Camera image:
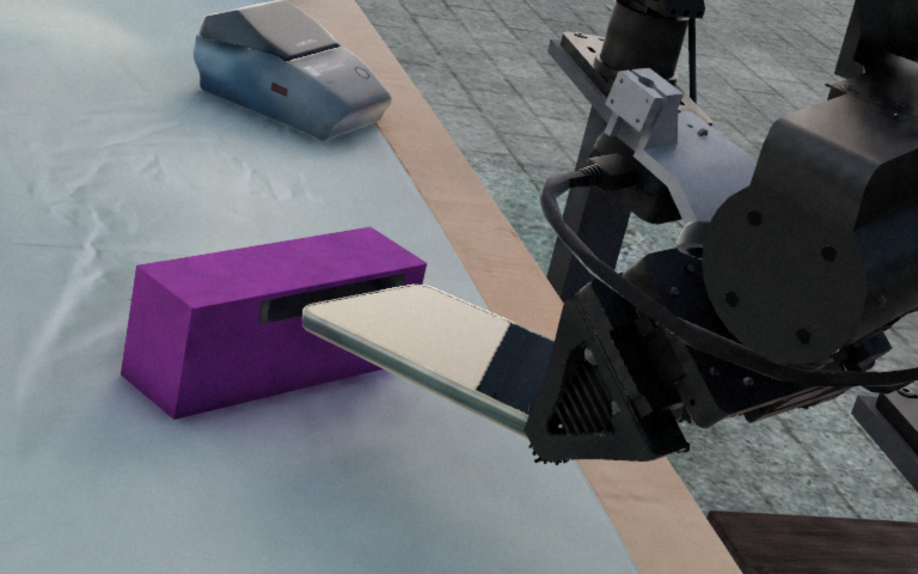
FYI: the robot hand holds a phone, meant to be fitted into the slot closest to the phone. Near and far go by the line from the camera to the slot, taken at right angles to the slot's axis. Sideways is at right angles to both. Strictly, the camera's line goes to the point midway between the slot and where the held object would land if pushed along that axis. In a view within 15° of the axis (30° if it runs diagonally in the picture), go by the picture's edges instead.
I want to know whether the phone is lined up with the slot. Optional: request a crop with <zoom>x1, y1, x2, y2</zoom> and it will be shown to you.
<zoom>160, 114, 620, 574</zoom>
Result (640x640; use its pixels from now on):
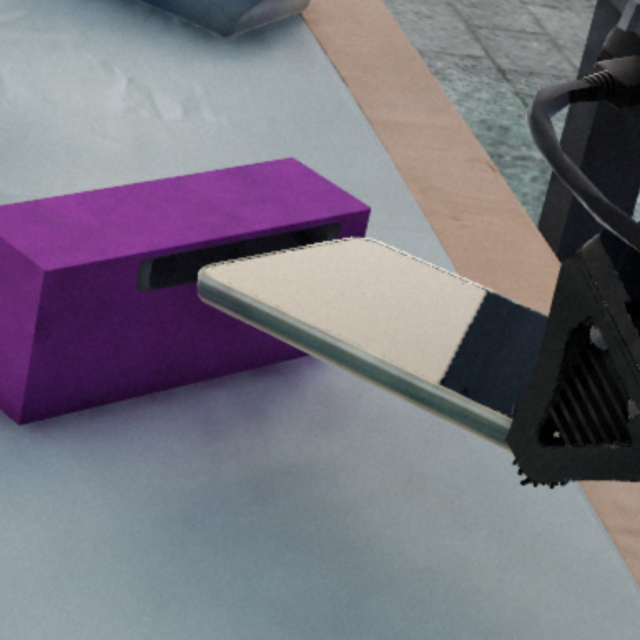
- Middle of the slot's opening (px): (241, 256)
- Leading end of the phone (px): (277, 263)
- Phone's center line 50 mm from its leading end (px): (377, 309)
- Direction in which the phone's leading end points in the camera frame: [-0.69, -0.29, 0.66]
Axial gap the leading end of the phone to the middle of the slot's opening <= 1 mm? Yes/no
No
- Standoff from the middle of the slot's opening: 15.3 mm
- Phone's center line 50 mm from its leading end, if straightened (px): (374, 330)
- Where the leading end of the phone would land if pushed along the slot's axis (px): (248, 243)
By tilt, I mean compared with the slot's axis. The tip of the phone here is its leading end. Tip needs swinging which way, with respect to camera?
Toward the camera.
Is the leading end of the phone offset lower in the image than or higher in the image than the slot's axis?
Higher
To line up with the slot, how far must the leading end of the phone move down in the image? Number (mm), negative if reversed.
5.0
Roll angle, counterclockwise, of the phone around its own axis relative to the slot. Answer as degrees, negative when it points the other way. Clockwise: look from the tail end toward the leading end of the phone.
0
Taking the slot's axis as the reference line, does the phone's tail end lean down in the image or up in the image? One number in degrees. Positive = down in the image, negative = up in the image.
-7
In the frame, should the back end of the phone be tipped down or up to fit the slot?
down
